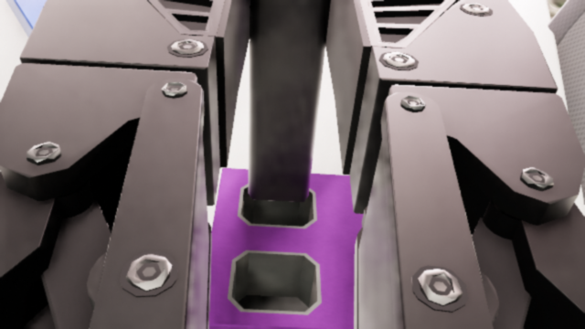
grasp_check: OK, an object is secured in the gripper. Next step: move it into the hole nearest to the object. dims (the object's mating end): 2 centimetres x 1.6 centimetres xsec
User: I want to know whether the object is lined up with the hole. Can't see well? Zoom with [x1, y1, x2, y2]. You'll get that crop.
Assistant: [130, 0, 410, 280]
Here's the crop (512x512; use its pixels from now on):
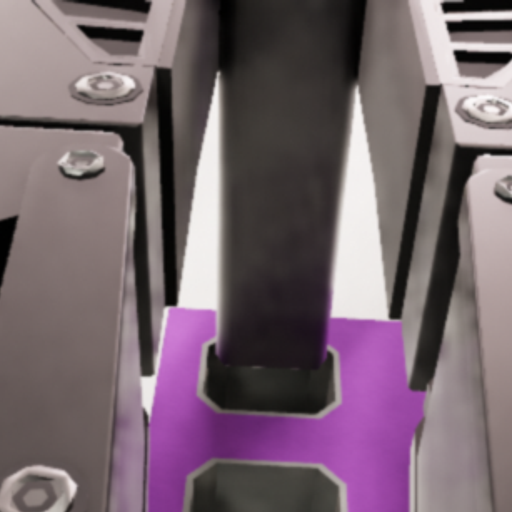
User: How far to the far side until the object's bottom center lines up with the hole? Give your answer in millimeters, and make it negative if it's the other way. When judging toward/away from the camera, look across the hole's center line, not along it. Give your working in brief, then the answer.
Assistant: Bottom at (271, 349), hole at (270, 372)
Gap along the axis ≈ 1.5 mm
Pushed straight in, it lands at (270, 355)
Its miss has a component of 17.3 px to the far side
Scale that way ≈ 3.68 px/mm
Offset = 17.3 / 3.68 = 4.7 mm
Answer: -4.7
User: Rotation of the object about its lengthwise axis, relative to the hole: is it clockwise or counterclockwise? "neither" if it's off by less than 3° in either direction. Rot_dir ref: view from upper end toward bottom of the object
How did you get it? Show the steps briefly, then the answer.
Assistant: Across its bottom, its midline runs from (225, 347) to (316, 351)
Matched to the hole, that would run from (225, 347) to (316, 351)
So it's rolled about 0°
Answer: neither
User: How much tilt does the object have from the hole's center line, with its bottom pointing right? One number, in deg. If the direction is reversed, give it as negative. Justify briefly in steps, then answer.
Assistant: Bottom at (271, 349)
50 mm back along its center line: (285, 106)
If it were straight, that would be at (291, 107)
The difference has a component of 5.7 px left
At about 6.54 px/mm, that's 5.7 / 6.54 = 0.9 mm
Its upper end leans asin(0.9 / 50) = 1° that way, so its bottom points right
Answer: 1
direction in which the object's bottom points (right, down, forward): [-0.06, 0.78, 0.63]
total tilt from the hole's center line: 1°
